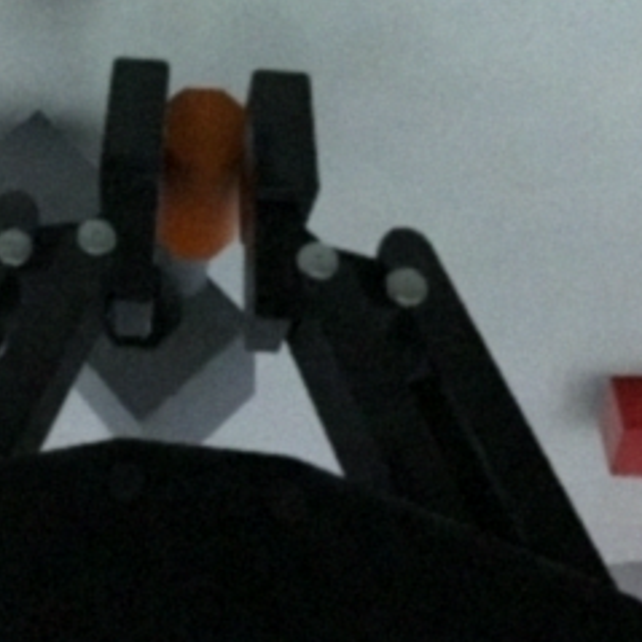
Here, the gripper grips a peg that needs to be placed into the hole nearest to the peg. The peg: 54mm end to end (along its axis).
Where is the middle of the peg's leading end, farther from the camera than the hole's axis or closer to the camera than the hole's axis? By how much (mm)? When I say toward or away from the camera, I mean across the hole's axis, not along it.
0 mm

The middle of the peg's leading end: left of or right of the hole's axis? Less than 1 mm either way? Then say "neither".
Right

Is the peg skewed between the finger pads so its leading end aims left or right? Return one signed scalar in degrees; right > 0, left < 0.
1.1

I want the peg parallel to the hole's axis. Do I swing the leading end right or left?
Right

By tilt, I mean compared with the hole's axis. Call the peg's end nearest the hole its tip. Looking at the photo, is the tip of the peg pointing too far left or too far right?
It's pointing too far left.
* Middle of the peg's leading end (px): (187, 291)
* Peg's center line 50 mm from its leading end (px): (202, 140)
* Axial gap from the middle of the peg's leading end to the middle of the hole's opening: 2 mm
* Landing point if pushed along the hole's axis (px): (187, 296)
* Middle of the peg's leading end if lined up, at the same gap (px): (136, 298)
